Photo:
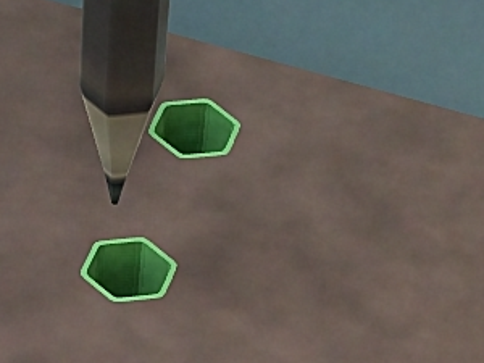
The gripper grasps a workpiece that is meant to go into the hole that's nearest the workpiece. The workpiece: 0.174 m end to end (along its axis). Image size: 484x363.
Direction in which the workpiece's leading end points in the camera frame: [-0.16, 0.66, 0.73]
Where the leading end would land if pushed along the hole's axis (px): [110, 262]
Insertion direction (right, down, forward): [-0.17, 0.66, 0.73]
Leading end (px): [114, 202]
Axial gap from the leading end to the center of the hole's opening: 7.8 mm
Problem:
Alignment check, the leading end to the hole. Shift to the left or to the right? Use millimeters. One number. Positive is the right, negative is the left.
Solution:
1.7
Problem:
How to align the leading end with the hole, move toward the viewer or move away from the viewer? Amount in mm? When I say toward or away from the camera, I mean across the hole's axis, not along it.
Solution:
Toward, 0.6 mm
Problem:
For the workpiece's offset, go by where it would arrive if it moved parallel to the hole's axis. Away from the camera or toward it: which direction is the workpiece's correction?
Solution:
Toward the camera.
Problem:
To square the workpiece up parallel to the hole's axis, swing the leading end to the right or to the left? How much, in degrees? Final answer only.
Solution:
0°
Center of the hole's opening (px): [128, 269]
